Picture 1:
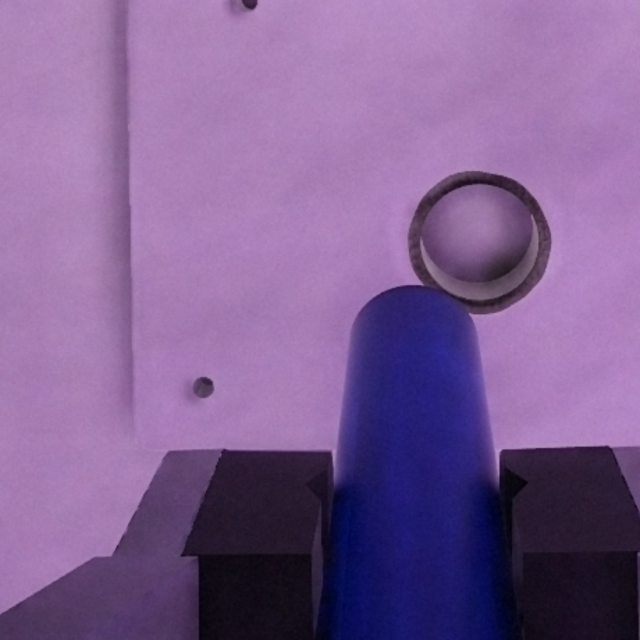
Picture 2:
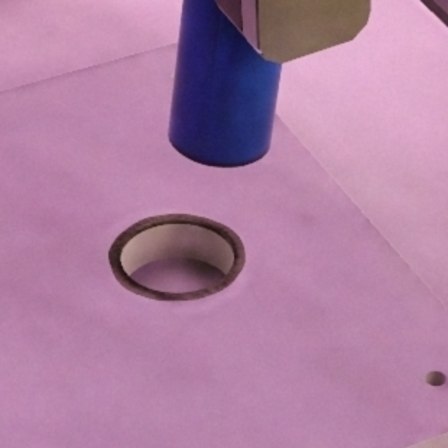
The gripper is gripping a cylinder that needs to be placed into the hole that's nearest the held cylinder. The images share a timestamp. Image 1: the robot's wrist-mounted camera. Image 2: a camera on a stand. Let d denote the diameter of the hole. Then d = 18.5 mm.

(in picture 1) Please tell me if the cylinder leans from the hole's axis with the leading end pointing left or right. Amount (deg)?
0.0°

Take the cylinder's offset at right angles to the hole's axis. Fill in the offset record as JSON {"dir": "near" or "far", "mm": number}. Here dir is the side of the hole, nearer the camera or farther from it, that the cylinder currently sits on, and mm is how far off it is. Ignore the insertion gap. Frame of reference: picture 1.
{"dir": "far", "mm": 1.7}

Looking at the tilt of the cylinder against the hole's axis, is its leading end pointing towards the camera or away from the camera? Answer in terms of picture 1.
Towards
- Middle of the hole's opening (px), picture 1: (479, 243)
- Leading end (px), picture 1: (413, 343)
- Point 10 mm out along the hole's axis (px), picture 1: (484, 265)
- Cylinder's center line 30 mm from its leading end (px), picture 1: (416, 532)
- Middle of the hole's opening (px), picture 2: (177, 255)
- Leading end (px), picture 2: (219, 140)
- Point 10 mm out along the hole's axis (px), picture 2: (176, 208)
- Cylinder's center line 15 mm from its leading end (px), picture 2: (230, 56)
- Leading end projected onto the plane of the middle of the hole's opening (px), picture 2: (219, 287)
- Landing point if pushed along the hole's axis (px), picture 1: (415, 259)

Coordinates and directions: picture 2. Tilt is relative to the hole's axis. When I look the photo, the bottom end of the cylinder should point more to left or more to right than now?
right
